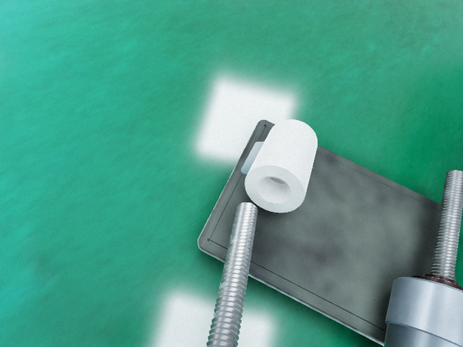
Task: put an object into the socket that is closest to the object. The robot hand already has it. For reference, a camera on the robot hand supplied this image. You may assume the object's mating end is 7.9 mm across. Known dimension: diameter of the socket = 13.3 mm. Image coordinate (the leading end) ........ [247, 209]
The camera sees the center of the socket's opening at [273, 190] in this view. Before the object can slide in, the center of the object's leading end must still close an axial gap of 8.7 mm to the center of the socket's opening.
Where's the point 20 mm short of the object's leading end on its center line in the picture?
[239, 254]

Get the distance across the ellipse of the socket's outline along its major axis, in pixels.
35

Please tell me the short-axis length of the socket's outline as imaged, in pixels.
26

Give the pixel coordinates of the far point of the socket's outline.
[268, 201]

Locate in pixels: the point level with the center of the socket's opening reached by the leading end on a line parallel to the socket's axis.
[254, 195]

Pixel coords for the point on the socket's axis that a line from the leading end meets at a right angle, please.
[267, 205]

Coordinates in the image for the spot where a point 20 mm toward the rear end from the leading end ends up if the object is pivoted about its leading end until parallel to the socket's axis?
[228, 251]

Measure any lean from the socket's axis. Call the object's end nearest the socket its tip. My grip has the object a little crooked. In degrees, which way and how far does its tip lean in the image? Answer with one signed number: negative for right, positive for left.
10°

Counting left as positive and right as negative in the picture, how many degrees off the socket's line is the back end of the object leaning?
-10°

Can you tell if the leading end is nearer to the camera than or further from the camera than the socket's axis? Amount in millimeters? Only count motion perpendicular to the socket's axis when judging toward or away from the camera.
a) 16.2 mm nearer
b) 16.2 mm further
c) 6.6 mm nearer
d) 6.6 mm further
d

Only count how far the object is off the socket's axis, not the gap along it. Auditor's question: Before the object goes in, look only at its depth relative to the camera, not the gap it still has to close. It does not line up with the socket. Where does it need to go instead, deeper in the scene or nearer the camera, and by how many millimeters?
Nearer the camera, 6.6 mm

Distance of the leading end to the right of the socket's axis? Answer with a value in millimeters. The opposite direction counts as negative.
-6.3
